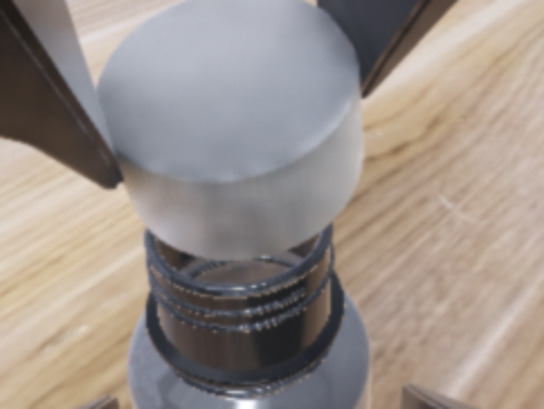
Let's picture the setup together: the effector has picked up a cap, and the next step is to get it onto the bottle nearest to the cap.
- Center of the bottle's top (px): (237, 221)
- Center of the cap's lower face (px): (243, 153)
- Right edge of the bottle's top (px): (332, 212)
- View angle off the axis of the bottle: 51.7°
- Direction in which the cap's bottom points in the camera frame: [0.13, 0.74, 0.65]
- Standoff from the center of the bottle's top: 17.8 mm
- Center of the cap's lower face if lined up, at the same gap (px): (230, 133)
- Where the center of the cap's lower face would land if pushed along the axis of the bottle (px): (250, 243)
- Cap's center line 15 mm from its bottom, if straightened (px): (236, 67)
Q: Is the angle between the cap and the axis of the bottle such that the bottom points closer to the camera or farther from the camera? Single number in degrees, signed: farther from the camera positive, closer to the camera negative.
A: 17.9
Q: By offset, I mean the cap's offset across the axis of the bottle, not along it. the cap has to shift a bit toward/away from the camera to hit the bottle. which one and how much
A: away, 6.1 mm
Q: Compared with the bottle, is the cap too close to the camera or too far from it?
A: Too close
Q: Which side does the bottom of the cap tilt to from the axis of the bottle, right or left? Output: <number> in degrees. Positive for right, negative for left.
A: 5.5
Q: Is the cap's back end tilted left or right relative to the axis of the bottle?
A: Left
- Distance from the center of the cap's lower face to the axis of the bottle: 6.4 mm
